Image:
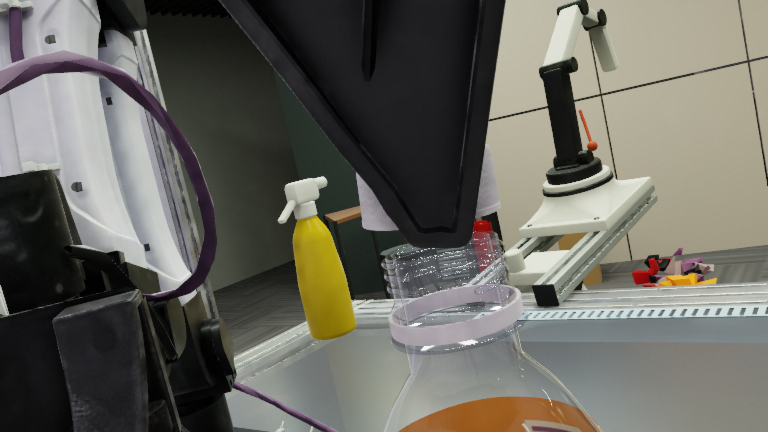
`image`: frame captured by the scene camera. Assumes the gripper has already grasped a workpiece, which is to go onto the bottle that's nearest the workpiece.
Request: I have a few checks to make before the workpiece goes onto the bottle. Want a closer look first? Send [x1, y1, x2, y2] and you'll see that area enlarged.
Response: [300, 120, 520, 340]
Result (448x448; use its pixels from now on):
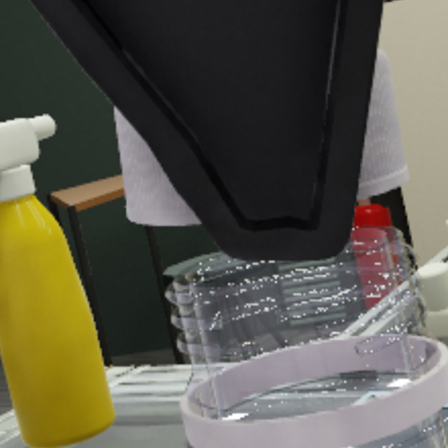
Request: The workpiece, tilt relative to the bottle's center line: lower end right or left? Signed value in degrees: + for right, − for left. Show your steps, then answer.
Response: Lower end at (266, 196)
10 mm back along its center line: (253, 104)
If it were straight, that would be at (246, 105)
The difference has a component of 6.7 px right
At about 9.43 px/mm, that's 6.7 / 9.43 = 0.7 mm
Its rear end leans asin(0.7 / 10) = 4° that way, so its lower end points left
=> -4
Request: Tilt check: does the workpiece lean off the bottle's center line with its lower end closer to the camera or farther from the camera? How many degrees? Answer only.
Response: farther, 1°
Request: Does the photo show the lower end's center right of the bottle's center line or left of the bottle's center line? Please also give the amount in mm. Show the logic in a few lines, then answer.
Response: Lower end at (266, 196), bottle at (281, 255)
Gap along the axis ≈ 6.6 mm
Pushed straight on, it lands at (279, 255)
Its miss has a component of 2.0 px left
Scale that way ≈ 9.31 px/mm
Offset = 2.0 / 9.31 = 0.2 mm
=> left, 0.2 mm
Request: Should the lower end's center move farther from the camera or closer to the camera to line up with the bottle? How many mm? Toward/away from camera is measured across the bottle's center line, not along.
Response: closer, 0.1 mm
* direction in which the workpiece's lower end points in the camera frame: [0.15, 0.98, 0.12]
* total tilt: 4°
